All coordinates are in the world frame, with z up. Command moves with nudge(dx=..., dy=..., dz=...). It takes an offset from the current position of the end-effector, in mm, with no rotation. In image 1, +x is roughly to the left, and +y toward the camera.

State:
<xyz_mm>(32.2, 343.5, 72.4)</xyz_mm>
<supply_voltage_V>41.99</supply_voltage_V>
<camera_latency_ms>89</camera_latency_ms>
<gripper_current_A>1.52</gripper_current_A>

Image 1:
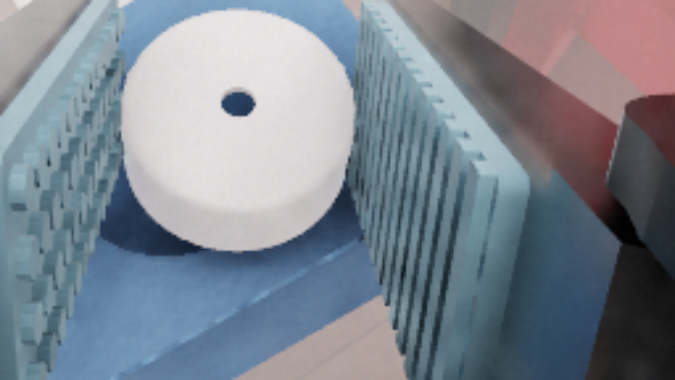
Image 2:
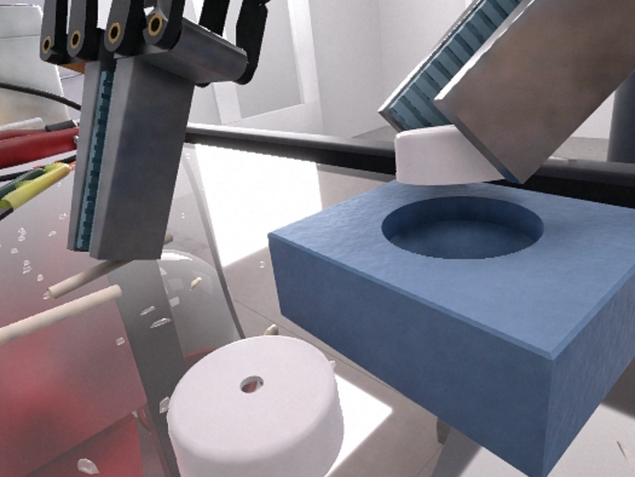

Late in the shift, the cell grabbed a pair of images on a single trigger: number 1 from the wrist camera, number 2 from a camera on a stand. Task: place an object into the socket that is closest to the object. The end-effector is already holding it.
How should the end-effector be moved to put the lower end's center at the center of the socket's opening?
nudge(dx=8.9, dy=-7.2, dz=-7.9)

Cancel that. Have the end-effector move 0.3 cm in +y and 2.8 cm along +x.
nudge(dx=28.0, dy=3.0, dz=0.0)
